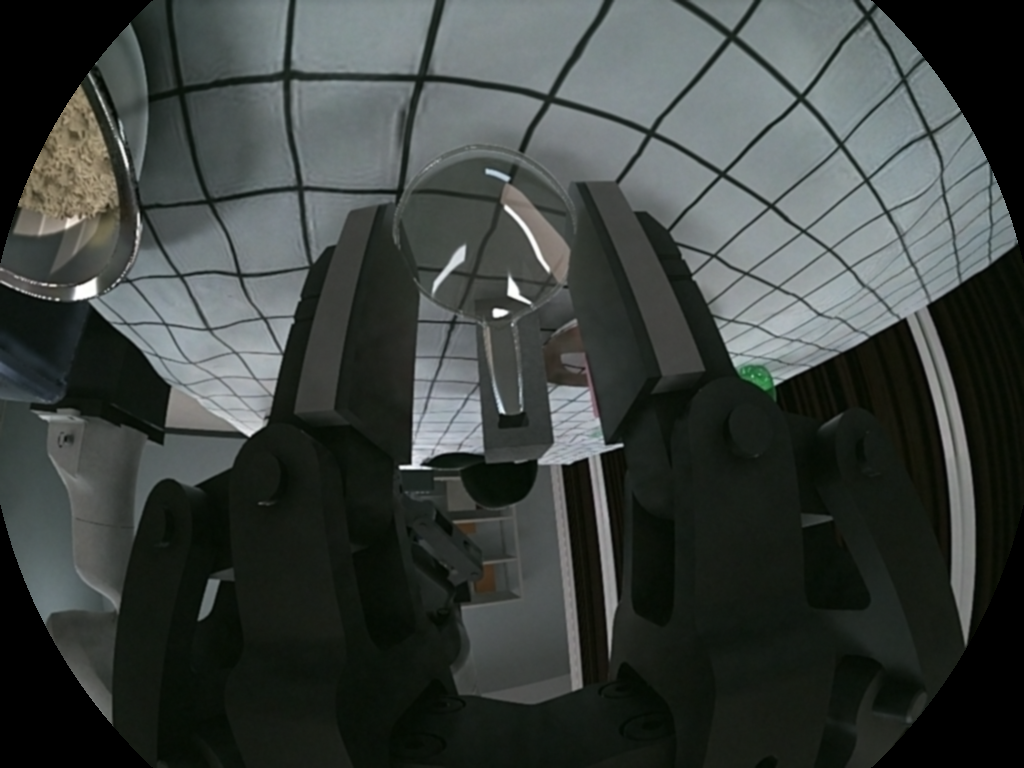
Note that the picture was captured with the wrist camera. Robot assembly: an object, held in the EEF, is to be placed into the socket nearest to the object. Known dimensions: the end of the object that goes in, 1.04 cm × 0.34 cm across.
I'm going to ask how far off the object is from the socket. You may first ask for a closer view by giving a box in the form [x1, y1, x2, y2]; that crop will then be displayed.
[460, 360, 560, 460]
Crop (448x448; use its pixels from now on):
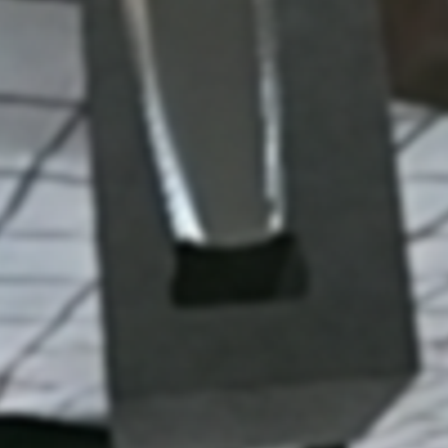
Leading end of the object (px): (231, 233)
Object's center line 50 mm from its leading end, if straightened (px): (264, 48)
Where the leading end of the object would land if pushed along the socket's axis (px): (229, 241)

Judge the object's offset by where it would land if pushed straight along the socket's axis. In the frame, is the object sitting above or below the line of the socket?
Above

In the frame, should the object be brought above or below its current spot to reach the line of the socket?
Below

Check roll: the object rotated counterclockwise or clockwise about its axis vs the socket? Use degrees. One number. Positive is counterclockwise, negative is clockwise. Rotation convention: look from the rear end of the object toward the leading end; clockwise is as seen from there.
-1

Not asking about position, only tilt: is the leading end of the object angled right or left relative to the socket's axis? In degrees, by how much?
Right, 5°
